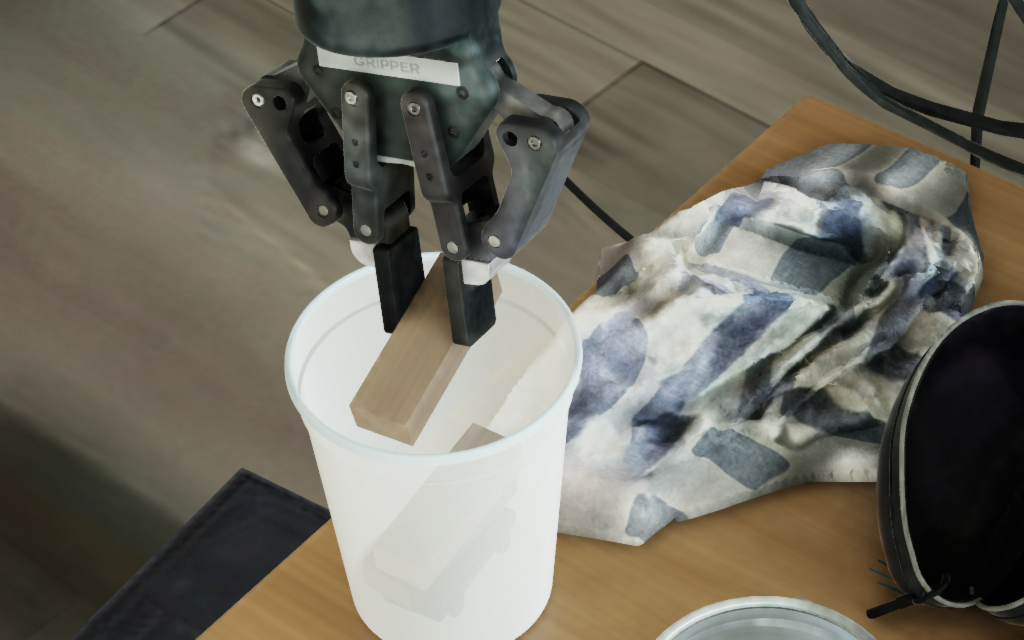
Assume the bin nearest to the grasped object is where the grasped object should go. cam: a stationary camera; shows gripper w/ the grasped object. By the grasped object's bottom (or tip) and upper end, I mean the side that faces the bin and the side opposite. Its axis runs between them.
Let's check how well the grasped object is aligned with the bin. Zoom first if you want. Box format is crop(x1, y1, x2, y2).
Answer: crop(210, 50, 800, 640)
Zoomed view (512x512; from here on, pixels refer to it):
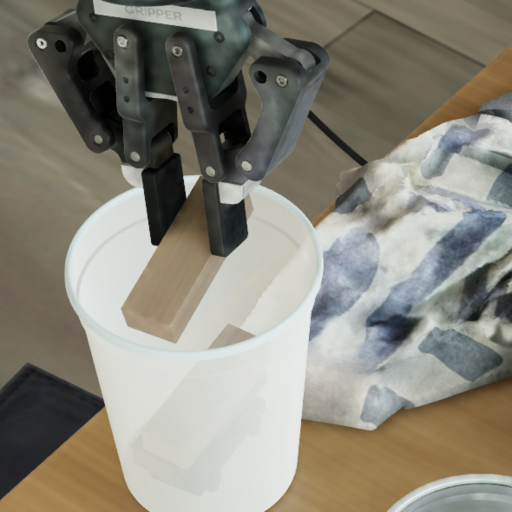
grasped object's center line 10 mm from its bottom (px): x=187, y=254
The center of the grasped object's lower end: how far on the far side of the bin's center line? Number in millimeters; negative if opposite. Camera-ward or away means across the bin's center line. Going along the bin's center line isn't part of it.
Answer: -16.8
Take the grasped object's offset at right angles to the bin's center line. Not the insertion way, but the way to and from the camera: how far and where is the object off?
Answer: 16.8 mm too close to the camera
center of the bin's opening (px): x=193, y=261
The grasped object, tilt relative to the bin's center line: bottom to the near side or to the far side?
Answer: far side
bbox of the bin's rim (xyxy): [70, 178, 315, 350]
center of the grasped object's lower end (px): x=191, y=267
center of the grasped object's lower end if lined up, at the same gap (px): x=191, y=241
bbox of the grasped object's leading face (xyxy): [126, 193, 254, 344]
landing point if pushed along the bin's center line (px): x=193, y=287
